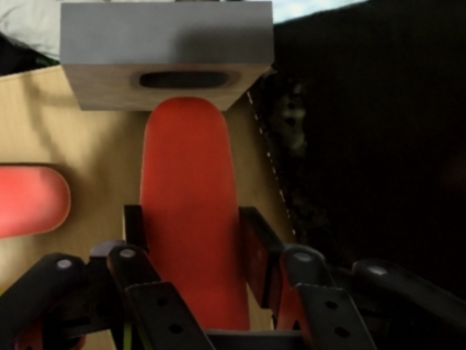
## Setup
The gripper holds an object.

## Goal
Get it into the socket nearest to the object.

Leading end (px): [184, 100]
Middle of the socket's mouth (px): [183, 80]
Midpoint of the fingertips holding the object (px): [187, 226]
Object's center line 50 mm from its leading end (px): [187, 215]
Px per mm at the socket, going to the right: 2.3
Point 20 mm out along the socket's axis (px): [184, 125]
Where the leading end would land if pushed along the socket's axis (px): [183, 81]

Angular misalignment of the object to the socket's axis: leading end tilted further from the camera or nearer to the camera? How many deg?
Further, 7°

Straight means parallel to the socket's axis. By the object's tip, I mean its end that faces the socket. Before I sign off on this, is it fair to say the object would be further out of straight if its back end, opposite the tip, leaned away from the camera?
No

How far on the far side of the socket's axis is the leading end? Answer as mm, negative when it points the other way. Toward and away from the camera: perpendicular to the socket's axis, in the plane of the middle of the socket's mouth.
+1.7

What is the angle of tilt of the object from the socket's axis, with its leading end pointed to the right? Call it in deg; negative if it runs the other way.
-1

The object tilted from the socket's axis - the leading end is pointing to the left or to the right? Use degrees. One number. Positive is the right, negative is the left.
-1
